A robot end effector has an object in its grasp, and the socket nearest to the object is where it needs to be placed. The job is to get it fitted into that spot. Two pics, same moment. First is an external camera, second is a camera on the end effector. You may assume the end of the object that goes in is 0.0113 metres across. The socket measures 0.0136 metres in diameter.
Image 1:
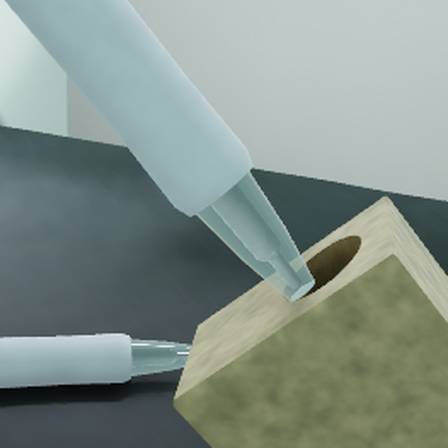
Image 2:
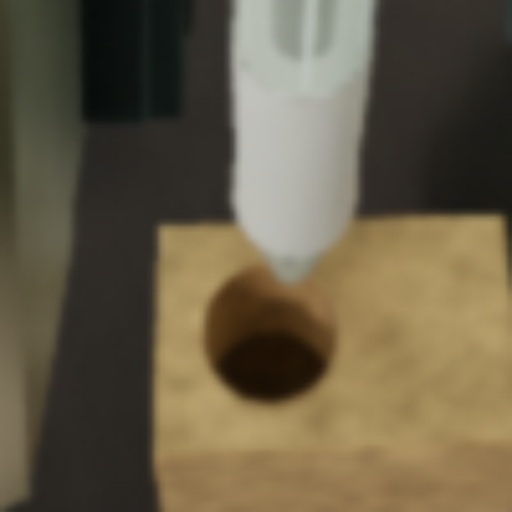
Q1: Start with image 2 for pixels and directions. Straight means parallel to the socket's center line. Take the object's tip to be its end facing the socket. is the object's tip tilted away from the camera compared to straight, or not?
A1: yes
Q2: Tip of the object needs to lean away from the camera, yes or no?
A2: No
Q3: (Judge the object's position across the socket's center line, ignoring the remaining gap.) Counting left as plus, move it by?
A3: 2.2 mm
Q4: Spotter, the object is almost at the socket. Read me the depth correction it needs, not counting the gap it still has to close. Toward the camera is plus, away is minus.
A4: +6.5 mm
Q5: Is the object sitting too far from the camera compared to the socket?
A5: Yes
